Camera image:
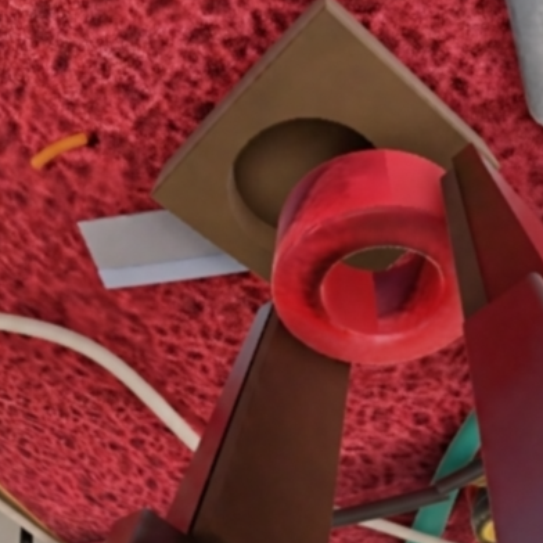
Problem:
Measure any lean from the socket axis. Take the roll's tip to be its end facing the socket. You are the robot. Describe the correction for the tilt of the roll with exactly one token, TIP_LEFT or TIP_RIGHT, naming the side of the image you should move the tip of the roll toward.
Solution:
TIP_LEFT

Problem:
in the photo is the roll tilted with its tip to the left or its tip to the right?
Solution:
right

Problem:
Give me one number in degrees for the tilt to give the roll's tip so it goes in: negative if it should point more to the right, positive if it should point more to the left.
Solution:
+3°

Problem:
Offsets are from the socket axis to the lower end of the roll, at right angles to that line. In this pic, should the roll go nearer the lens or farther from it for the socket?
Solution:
Farther

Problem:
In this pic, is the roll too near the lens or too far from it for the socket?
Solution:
Too near

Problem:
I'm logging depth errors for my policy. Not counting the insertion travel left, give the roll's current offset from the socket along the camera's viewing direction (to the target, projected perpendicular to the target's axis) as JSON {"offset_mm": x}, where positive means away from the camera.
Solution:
{"offset_mm": -3.1}

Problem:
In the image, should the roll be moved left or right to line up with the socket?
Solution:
Left

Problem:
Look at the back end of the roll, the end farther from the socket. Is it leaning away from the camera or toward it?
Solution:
Away
